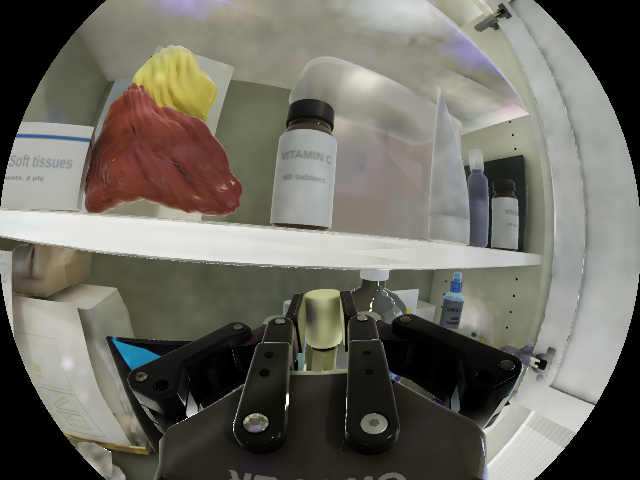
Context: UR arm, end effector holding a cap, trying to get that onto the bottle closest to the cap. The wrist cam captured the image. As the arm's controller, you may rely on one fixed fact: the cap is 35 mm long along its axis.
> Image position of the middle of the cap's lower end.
(324, 340)
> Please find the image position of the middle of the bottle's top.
(323, 345)
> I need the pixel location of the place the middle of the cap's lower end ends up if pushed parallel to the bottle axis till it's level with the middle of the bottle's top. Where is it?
(323, 344)
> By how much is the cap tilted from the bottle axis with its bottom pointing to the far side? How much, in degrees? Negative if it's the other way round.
+2
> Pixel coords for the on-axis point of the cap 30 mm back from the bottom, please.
(322, 300)
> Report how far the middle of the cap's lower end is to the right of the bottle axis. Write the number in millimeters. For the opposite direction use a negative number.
+0.3
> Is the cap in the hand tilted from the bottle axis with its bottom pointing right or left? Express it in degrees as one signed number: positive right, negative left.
+7
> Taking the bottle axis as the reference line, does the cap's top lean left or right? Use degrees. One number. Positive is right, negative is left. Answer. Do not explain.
-7
